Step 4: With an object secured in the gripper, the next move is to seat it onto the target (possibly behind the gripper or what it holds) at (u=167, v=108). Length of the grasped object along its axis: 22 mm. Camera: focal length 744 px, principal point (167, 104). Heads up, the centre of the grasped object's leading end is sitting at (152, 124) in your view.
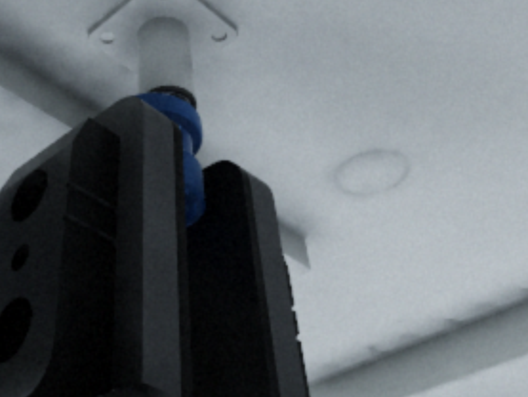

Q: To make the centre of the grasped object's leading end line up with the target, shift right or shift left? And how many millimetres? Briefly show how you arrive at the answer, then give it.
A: Leading end at (152, 124), target at (167, 108)
Gap along the axis ≈ 0.4 mm
Pushed straight on, it lands at (151, 122)
Its miss has a component of 16.2 px left
Scale that way ≈ 6.94 px/mm
Offset = 16.2 / 6.94 = 2.3 mm
Final answer: 2.3 mm right
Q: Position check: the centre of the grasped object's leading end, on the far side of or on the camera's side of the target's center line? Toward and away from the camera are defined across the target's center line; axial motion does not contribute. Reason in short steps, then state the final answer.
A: Leading end at (152, 124), target at (167, 108)
Gap along the axis ≈ 0.4 mm
Pushed straight on, it lands at (151, 122)
Its miss has a component of 12.8 px away from the camera
Scale that way ≈ 4.68 px/mm
Offset = 12.8 / 4.68 = 2.7 mm
Final answer: Far side
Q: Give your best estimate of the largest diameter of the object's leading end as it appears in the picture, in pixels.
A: 99
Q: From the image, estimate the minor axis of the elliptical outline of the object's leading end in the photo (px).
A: 65
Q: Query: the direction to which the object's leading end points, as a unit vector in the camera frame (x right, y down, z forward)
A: [-0.03, -0.73, 0.68]
